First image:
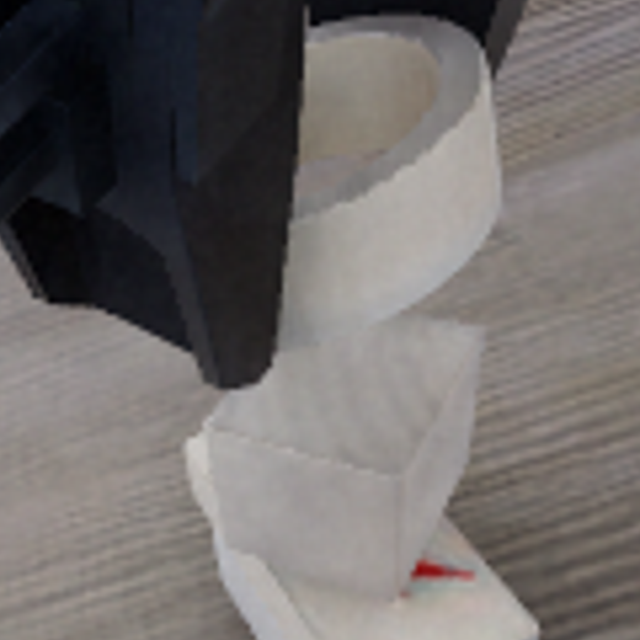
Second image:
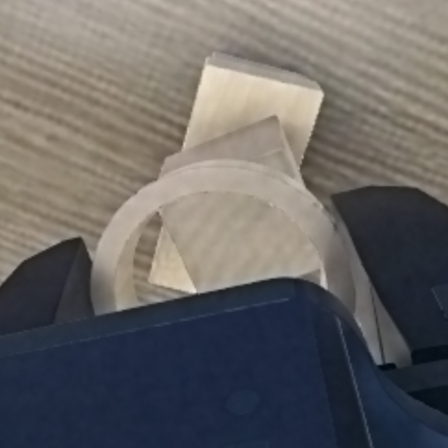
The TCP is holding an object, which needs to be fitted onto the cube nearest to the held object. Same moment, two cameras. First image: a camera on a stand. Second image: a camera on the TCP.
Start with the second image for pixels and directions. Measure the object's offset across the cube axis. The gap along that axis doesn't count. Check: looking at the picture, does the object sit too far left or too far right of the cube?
Too far left

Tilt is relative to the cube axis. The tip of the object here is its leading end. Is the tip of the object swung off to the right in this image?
Yes.

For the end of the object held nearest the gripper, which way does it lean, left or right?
left

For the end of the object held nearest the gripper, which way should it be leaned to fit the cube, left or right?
right

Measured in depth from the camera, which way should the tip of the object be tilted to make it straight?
Toward the camera

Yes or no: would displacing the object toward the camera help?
No

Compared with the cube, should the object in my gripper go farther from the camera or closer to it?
It should go farther from the camera.

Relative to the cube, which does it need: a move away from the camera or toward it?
away
